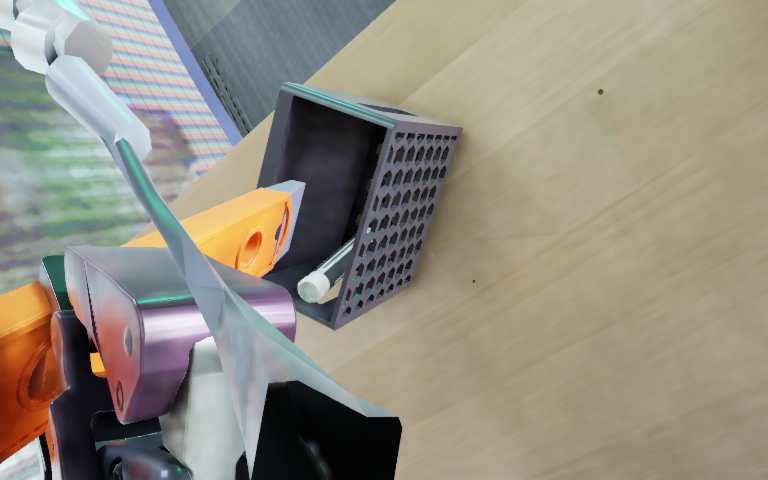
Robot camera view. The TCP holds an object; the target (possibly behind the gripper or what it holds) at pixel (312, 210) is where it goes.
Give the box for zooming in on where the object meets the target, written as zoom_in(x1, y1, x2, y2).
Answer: zoom_in(70, 0, 470, 400)
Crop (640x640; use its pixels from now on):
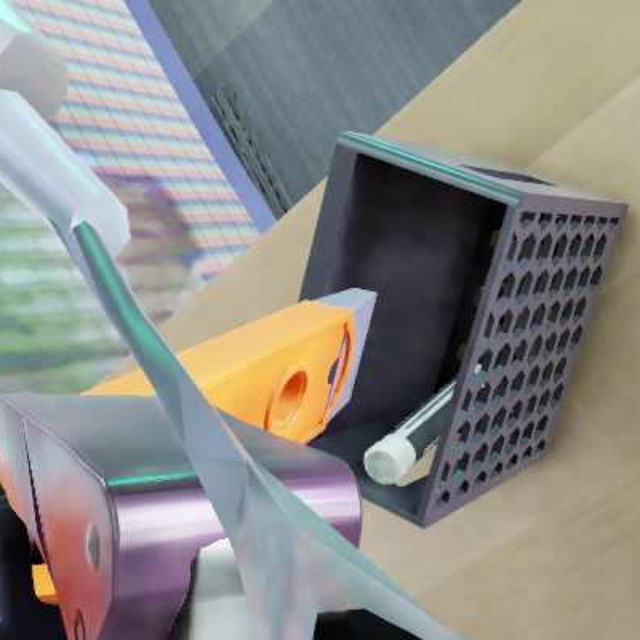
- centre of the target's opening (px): (387, 337)
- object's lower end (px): (352, 344)
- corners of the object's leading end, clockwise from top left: (354, 284), (377, 293), (349, 402), (327, 394)
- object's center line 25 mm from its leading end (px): (322, 362)
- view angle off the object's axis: 27°
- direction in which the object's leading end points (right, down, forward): [0.24, -0.27, 0.93]
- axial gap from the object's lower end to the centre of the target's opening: 29.3 mm
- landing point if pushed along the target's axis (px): (394, 336)

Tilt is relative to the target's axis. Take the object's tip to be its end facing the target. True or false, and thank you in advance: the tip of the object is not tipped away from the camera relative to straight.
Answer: False

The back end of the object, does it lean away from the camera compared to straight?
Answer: No

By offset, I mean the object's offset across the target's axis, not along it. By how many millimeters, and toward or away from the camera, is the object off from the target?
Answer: 2.8 mm toward the camera.

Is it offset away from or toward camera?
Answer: Toward

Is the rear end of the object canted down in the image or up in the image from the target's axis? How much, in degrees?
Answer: 9° down

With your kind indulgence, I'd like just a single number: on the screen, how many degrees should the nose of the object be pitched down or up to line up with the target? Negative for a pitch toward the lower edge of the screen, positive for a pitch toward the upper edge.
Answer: -9°
